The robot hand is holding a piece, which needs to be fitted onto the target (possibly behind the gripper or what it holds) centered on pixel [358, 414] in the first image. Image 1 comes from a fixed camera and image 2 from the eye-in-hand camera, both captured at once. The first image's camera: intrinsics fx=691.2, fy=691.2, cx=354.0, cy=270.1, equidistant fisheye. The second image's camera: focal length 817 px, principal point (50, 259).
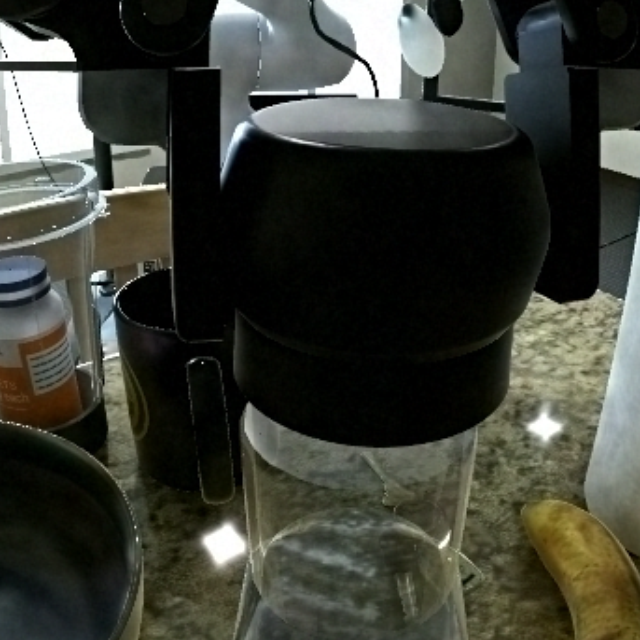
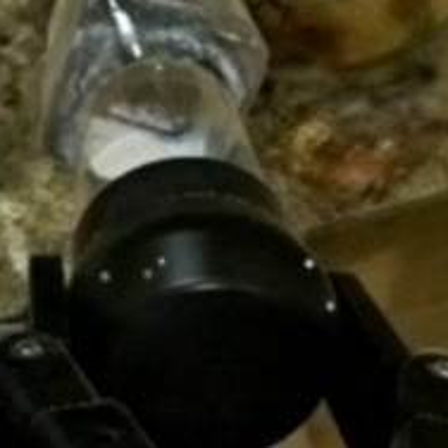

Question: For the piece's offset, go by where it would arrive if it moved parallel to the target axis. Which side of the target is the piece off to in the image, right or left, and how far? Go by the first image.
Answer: Right, 2.0 mm
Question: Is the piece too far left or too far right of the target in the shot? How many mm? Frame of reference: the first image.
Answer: Right, 2.0 mm
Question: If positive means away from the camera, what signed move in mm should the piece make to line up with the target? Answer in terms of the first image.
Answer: +2.3 mm
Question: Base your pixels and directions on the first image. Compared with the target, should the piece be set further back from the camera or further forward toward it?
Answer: Further back
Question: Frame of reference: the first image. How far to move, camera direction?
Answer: 2.3 mm away from the camera.
